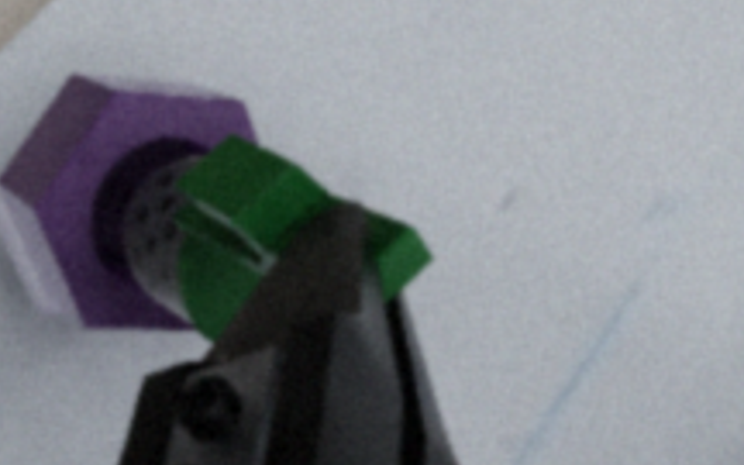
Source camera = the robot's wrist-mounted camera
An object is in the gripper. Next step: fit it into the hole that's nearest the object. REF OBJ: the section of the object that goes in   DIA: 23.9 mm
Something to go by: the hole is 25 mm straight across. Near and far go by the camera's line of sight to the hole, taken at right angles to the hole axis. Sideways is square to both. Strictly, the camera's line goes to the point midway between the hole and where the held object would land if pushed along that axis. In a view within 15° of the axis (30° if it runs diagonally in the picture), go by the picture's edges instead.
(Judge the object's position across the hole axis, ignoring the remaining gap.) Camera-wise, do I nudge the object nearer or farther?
nearer
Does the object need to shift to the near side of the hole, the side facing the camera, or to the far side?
near
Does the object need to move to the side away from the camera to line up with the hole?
No
